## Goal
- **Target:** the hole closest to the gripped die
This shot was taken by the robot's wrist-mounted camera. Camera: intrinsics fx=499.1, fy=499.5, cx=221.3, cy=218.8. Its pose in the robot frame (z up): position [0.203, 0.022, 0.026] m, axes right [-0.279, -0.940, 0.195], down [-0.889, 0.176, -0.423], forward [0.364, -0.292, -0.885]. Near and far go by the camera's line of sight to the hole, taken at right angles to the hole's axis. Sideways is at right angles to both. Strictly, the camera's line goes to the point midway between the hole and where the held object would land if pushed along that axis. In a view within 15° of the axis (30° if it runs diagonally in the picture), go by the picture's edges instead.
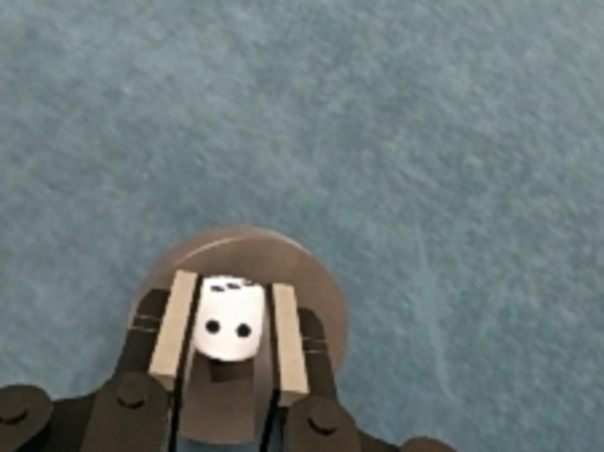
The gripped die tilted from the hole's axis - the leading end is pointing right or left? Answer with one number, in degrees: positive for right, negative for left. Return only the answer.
10

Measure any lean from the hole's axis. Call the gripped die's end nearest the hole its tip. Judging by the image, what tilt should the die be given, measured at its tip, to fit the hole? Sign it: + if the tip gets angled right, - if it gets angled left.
-10°

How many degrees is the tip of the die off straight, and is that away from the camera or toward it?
10°, away from the camera

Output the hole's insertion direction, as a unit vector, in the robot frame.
[0.61, -0.13, -0.78]

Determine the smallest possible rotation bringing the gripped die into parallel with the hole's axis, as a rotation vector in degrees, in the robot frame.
[10, -6, 9]

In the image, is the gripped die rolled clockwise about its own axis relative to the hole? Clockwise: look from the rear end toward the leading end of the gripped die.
Yes

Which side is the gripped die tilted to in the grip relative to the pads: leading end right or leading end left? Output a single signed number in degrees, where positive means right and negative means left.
1

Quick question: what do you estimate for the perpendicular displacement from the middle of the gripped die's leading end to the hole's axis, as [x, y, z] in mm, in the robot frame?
[-16.4, -5.4, -12.0]

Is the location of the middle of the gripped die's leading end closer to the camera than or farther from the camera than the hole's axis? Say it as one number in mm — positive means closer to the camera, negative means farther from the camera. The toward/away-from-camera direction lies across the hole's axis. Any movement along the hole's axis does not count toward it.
20.9

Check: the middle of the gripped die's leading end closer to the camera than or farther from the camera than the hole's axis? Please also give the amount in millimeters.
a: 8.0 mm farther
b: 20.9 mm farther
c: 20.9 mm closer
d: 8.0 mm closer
c

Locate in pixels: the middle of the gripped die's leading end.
[229, 306]

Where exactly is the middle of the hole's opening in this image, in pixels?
[243, 346]

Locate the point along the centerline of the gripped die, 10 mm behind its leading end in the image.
[228, 319]

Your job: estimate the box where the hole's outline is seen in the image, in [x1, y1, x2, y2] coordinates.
[206, 308, 279, 384]

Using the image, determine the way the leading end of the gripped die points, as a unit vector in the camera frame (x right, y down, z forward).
[0.04, -0.16, 0.99]

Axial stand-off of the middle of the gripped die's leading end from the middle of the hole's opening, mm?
12.7 mm

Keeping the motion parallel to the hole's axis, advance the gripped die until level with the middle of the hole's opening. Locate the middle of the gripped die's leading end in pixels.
[220, 289]

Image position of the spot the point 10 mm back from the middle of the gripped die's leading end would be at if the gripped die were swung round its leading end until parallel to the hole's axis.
[238, 322]
